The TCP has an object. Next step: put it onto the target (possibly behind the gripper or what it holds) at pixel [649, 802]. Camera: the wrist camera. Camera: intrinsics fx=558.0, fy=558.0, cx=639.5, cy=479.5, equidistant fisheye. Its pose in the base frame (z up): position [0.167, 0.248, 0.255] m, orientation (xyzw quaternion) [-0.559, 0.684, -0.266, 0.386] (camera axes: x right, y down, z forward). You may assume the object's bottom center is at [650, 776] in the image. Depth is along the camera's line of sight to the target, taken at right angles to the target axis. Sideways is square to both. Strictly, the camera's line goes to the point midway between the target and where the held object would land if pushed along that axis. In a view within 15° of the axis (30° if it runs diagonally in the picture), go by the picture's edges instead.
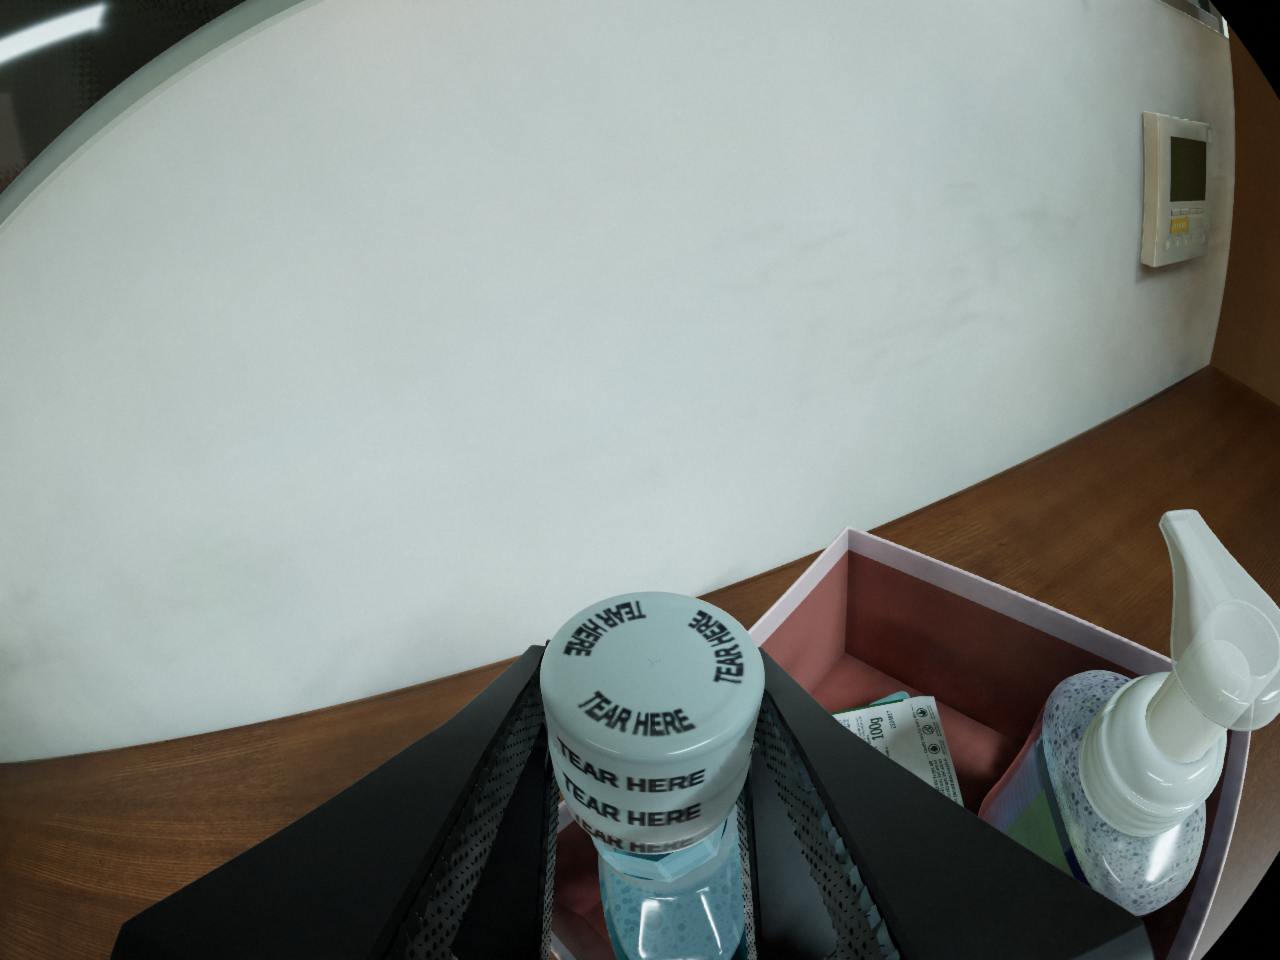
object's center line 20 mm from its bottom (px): [651, 714]
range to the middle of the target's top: 10.6 cm
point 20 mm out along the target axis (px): [620, 756]
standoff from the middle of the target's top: 4 mm
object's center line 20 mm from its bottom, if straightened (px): [621, 724]
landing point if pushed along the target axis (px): [655, 785]

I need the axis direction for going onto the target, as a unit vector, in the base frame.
[0.00, 0.00, -1.00]

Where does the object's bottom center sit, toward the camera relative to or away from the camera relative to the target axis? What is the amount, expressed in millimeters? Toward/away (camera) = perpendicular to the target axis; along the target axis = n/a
3 mm away

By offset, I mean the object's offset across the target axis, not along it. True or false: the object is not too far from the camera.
False

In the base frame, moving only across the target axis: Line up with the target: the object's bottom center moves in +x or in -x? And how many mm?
3 mm -x

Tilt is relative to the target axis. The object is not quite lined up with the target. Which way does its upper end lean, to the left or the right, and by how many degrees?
To the right, 14°

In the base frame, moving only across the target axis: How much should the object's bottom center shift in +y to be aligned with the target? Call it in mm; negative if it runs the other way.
1

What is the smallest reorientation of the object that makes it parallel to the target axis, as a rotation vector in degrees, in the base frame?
[-13, -4, 0]
